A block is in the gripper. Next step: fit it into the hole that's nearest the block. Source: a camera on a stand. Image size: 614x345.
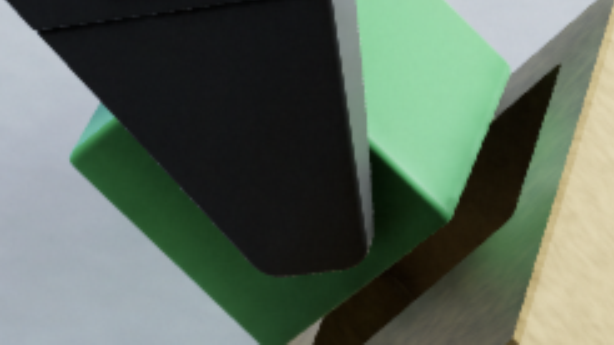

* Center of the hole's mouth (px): (428, 230)
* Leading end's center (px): (403, 220)
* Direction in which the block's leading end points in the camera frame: [0.71, 0.69, 0.11]
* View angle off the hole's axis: 77°
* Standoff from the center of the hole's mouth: 1.9 mm
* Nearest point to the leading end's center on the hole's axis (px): (414, 217)
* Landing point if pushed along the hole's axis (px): (417, 234)
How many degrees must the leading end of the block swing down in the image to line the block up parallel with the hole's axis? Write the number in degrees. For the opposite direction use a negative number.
-1
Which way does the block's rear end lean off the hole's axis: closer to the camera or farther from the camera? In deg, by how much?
Closer, 1°
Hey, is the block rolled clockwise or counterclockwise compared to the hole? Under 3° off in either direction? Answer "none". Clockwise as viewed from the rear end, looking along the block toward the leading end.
Clockwise
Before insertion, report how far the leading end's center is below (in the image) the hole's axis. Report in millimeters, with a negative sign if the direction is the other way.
1.0
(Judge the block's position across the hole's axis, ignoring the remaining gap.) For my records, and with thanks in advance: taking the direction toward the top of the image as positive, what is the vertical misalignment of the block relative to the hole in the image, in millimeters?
-1.0 mm
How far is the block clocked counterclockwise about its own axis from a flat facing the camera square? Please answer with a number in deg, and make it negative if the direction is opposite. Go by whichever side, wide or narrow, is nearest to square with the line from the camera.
-33
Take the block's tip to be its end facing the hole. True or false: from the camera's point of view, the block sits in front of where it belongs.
False
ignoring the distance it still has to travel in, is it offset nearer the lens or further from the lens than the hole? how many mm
further from the lens, 2.5 mm
